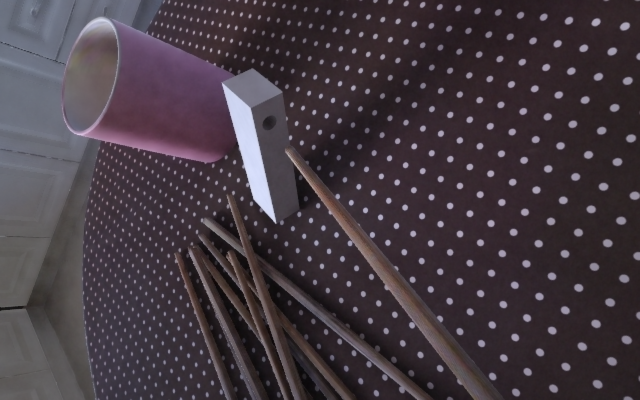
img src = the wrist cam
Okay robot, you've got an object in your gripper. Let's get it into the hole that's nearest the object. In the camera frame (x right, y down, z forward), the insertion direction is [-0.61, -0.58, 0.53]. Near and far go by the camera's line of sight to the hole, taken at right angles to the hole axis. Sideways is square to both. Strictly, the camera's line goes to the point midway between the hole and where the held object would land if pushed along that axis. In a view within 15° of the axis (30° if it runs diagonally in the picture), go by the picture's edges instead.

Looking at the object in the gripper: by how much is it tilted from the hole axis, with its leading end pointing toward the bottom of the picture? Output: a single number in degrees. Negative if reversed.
-6

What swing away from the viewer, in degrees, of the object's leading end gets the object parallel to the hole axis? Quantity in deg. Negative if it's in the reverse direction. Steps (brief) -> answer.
If it were straight, the object would be seen about 50° from end-on
It's seen about 45° from end-on
Its rear end leans 50 - 45 = 5° toward the viewer, so its leading end points away from the viewer
Answer: -5

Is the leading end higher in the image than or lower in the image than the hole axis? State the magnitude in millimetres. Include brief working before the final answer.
Leading end at [288, 149], hole at [269, 122]
Gap along the axis ≈ 21.9 mm
Pushed straight in, it lands at [266, 128]
Its miss has a component of 6.5 px toward the bottom of the picture
Scale that way ≈ 1.8 px/mm
Offset = 6.5 / 1.8 = 3.6 mm
Answer: 3.6 mm lower
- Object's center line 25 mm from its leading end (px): [311, 177]
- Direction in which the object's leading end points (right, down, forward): [-0.49, -0.63, 0.60]
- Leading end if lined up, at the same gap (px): [292, 143]
